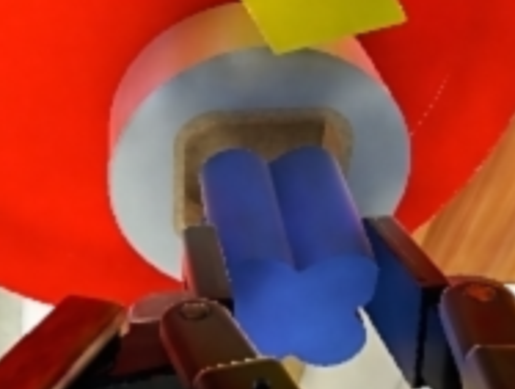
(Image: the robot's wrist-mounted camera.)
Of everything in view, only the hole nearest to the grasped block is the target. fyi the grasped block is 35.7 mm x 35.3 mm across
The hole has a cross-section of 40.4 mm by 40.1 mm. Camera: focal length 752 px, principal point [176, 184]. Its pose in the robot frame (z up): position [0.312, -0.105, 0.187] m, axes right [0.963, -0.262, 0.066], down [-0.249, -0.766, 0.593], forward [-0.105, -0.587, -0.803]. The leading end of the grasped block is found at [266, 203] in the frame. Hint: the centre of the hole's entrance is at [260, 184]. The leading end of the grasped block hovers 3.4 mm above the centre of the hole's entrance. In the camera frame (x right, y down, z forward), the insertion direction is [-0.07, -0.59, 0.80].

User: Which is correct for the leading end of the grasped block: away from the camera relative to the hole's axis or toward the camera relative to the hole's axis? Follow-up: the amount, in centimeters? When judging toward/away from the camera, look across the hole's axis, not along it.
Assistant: Away, 0.4 cm
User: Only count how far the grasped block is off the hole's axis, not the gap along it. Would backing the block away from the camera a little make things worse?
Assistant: Yes
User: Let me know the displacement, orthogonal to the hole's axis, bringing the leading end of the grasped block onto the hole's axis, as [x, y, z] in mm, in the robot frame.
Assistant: [-0.2, 3.7, 0.0]
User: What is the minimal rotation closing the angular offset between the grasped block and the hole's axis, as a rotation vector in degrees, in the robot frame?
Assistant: [-1, 0, 0]
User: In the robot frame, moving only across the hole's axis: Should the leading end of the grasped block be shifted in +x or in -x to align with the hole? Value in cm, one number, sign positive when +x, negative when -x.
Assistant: 0.0
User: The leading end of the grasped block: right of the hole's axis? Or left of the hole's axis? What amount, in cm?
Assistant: 0.0 cm
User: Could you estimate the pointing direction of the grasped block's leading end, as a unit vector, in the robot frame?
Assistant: [0.01, 0.01, -1.00]
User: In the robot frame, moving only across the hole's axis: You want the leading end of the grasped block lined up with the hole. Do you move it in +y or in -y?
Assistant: +y
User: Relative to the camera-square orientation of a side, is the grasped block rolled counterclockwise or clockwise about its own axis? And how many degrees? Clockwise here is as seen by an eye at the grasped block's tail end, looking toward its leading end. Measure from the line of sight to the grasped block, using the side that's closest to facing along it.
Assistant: Clockwise, 16 degrees
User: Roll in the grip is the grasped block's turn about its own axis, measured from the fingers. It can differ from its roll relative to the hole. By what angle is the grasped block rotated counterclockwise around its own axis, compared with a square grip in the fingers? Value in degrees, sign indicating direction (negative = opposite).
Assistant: -2
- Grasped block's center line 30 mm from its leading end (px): [286, 285]
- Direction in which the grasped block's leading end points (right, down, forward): [-0.06, -0.61, 0.79]
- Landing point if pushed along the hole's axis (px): [263, 195]
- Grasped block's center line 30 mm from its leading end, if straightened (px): [287, 283]
